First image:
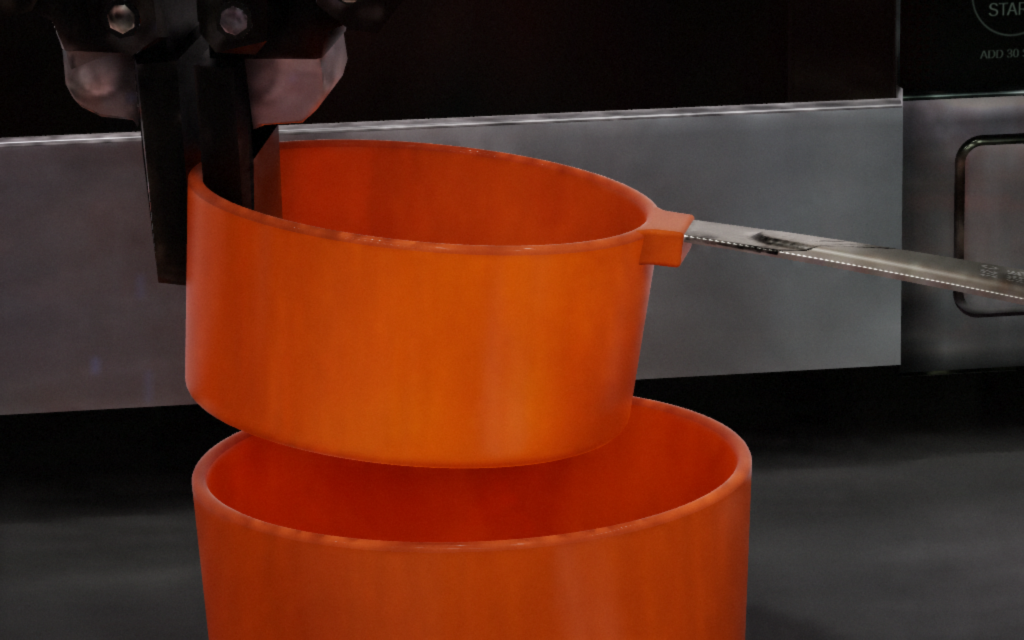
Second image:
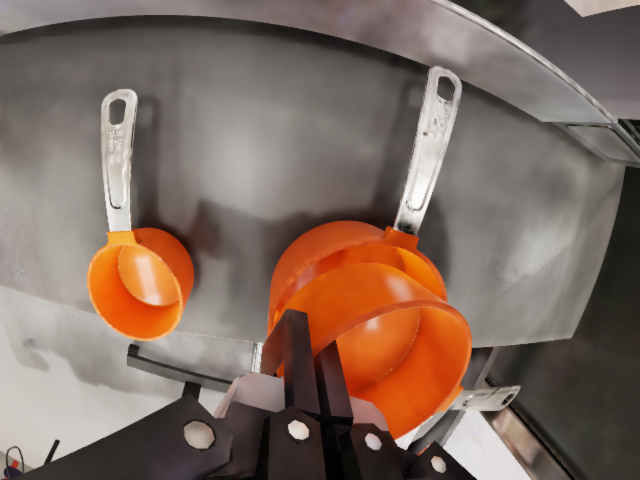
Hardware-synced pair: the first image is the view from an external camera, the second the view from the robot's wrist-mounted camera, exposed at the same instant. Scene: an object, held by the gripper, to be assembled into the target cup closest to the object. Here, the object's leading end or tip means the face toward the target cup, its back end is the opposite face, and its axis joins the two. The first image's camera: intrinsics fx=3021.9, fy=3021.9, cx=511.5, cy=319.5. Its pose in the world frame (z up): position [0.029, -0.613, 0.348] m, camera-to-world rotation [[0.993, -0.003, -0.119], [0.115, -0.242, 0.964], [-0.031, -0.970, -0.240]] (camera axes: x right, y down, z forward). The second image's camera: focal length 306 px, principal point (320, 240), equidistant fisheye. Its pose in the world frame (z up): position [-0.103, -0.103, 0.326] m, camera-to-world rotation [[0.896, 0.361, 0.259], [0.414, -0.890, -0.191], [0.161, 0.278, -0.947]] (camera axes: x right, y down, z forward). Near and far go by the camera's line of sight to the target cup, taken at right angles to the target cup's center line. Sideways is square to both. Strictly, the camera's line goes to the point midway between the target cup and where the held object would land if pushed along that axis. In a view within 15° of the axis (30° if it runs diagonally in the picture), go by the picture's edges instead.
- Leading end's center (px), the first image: (407, 401)
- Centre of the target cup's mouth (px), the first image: (471, 459)
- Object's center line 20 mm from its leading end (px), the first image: (418, 279)
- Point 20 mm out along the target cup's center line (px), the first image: (467, 336)
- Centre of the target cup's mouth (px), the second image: (364, 331)
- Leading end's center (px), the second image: (351, 337)
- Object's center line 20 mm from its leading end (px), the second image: (370, 367)
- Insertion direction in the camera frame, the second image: [-0.16, -0.28, 0.95]
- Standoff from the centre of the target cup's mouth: 0.009 m
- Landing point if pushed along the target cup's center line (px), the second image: (346, 326)
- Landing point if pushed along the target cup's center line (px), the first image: (409, 459)

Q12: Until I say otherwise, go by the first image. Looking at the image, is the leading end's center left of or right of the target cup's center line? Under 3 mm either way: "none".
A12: Left

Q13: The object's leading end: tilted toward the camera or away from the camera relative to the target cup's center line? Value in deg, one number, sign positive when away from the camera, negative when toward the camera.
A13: 1

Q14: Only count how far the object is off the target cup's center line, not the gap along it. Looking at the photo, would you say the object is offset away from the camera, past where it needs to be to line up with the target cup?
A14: Yes

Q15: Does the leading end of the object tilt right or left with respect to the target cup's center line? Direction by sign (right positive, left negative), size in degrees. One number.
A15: -7

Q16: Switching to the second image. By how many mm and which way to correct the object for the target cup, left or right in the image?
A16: 7 mm right
